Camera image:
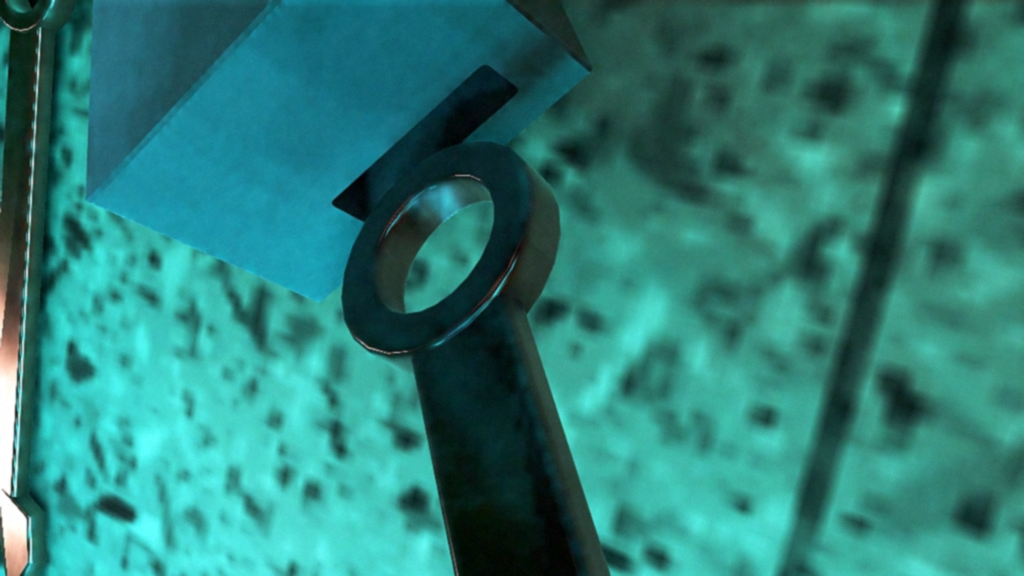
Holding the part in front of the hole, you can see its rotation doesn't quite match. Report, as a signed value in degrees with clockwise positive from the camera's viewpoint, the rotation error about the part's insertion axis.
+5 degrees

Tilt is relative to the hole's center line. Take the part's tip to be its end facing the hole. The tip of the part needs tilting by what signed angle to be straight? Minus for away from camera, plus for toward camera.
+5°
